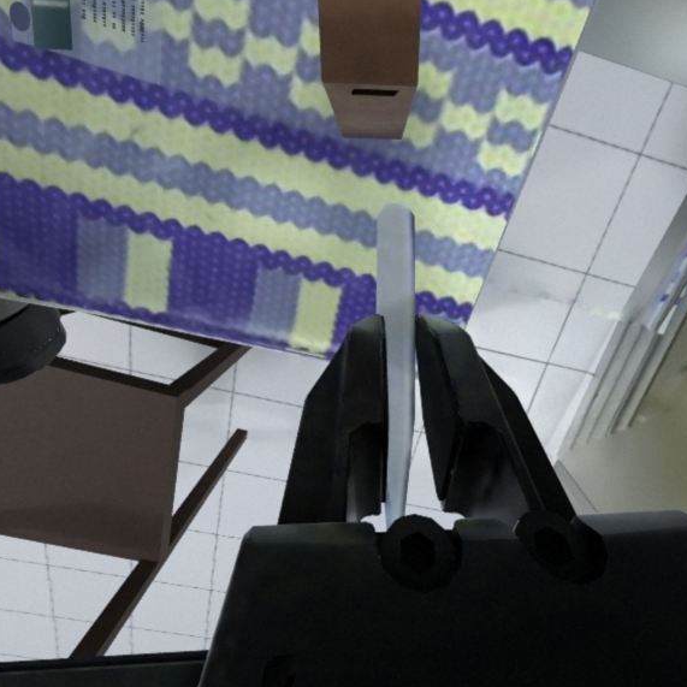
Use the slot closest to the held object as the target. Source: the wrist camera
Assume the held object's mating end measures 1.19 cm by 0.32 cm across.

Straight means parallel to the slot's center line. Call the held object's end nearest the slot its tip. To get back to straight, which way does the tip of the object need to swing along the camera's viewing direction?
Toward the camera
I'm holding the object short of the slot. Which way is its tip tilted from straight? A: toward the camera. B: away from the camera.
B
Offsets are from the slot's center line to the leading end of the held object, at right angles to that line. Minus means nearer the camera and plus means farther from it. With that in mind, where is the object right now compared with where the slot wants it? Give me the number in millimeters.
-6.9 mm
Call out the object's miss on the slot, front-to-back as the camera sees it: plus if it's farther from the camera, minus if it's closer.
-6.9 mm
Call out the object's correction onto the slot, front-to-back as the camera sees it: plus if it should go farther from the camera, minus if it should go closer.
+6.9 mm
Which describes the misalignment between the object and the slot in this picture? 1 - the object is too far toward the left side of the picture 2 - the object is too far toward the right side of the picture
2
